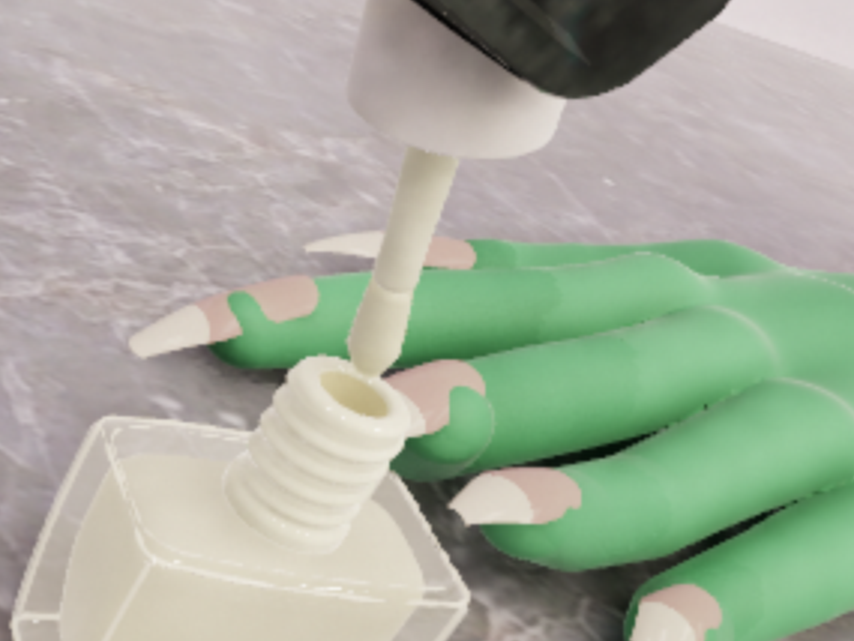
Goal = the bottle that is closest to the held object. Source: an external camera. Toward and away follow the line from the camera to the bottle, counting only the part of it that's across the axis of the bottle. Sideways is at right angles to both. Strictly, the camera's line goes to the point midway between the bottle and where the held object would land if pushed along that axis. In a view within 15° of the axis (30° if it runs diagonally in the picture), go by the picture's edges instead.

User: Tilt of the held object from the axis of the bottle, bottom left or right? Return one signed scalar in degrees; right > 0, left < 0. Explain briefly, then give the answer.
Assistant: Bottom at (366, 369)
30 mm back along its center line: (457, 71)
If it were straight, that would be at (562, 83)
The difference has a component of 91.7 px left
At about 13.74 px/mm, that's 91.7 / 13.74 = 6.7 mm
Its back end leans asin(6.7 / 30) = 13° that way, so its bottom points right
Final answer: +13
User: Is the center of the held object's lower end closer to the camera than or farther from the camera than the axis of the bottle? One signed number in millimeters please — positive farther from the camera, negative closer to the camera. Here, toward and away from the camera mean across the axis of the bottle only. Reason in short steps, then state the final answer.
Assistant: Bottom at (366, 369), bottle at (355, 392)
Gap along the axis ≈ 2.3 mm
Pushed straight in, it lands at (353, 388)
Its miss has a component of 2.1 px farther from the camera
Scale that way ≈ 5.46 px/mm
Offset = 2.1 / 5.46 = 0.4 mm
Final answer: +0.4
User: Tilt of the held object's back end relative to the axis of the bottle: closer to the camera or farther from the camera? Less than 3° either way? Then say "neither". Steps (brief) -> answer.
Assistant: If it were straight, the held object would be seen about 62° from end-on
It's seen about 51° from end-on
Its back end leans 62 - 51 = 11° closer to the camera, so its bottom points farther from the camera
Final answer: Closer
